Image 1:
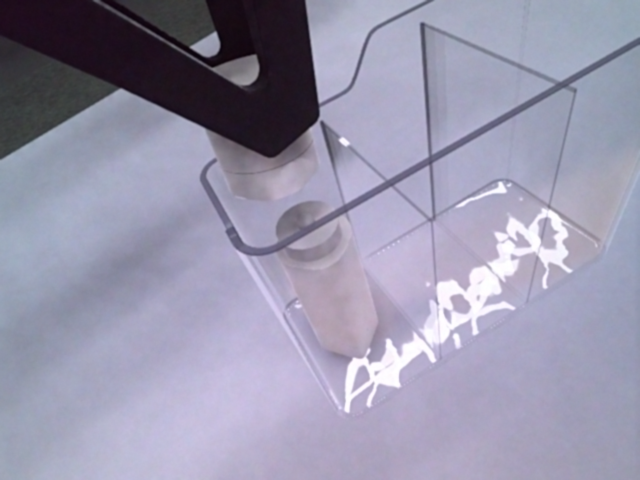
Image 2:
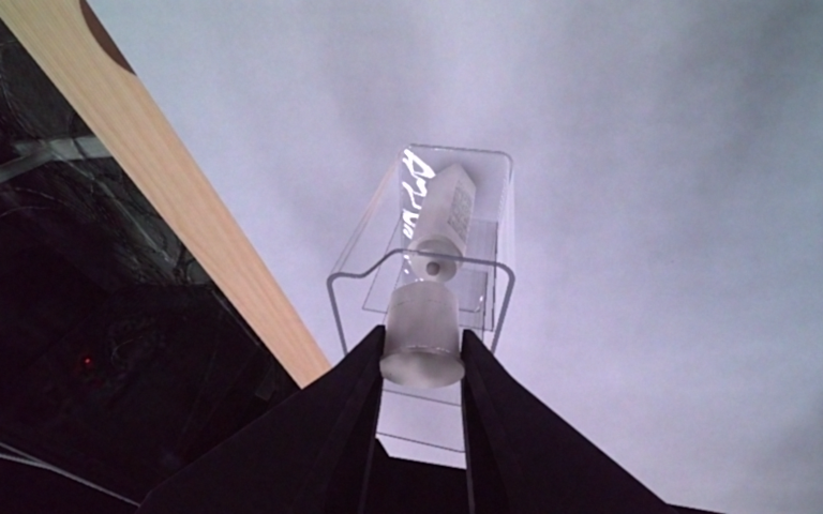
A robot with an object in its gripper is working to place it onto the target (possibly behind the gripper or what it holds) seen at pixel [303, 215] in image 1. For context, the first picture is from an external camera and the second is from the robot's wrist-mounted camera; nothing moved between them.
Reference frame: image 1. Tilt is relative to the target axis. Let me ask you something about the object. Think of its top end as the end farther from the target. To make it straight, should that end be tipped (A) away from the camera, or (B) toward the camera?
B
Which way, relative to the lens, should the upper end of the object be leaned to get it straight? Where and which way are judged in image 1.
Toward the lens
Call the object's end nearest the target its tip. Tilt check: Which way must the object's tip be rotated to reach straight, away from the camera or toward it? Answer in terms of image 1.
The tip must be rotated 10° away from the camera.
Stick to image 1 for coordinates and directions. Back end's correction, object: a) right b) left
b
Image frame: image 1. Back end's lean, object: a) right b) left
a
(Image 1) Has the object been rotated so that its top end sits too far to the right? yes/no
yes
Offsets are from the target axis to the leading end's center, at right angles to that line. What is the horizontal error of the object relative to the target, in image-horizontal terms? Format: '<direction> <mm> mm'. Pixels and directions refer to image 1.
left 3.1 mm
